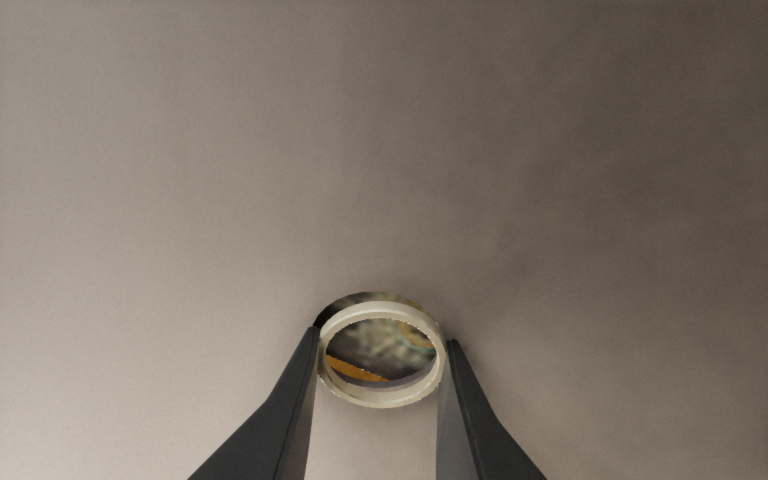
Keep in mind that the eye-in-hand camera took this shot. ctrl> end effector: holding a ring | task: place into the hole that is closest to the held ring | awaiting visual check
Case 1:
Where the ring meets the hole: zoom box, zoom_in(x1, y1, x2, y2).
zoom_in(250, 240, 490, 480)
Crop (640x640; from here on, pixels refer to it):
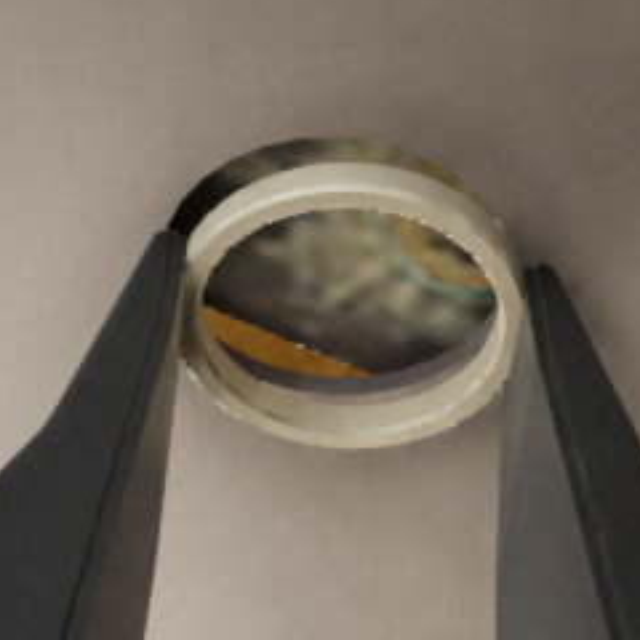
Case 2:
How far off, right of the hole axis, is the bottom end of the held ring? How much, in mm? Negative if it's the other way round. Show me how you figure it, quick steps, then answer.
Leading end at x=350, y=299, hole at x=336, y=273
Gap along the axis ≈ 1.7 mm
Pushed straight in, it lands at x=351, y=285
Its miss has a component of 15.2 px right
Scale that way ≈ 11.49 px/mm
Offset = 15.2 / 11.49 = 1.3 mm
Answer: 1.3
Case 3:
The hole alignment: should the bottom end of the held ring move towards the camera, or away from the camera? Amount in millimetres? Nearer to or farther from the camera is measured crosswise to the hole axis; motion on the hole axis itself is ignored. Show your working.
Leading end at x=350, y=299, hole at x=336, y=273
Gap along the axis ≈ 1.7 mm
Pushed straight in, it lands at x=351, y=285
Its miss has a component of 11.1 px away from the camera
Scale that way ≈ 8.38 px/mm
Offset = 11.1 / 8.38 = 1.3 mm
Answer: towards, 1.3 mm
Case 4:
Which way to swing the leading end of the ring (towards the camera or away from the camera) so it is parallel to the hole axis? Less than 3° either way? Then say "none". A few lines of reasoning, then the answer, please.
If it were straight, the ring would be seen about 45° from end-on
It's seen about 43° from end-on
Its back end leans 45 - 43 = 2° towards the camera, so its leading end points away from the camera
Answer: none
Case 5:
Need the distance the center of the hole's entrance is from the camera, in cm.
15.0 cm
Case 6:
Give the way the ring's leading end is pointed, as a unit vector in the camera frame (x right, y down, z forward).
[0.02, -0.54, 0.84]
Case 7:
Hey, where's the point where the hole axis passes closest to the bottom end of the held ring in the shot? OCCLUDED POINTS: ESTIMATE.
x=335, y=287
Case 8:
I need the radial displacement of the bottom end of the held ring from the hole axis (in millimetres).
1.9 mm
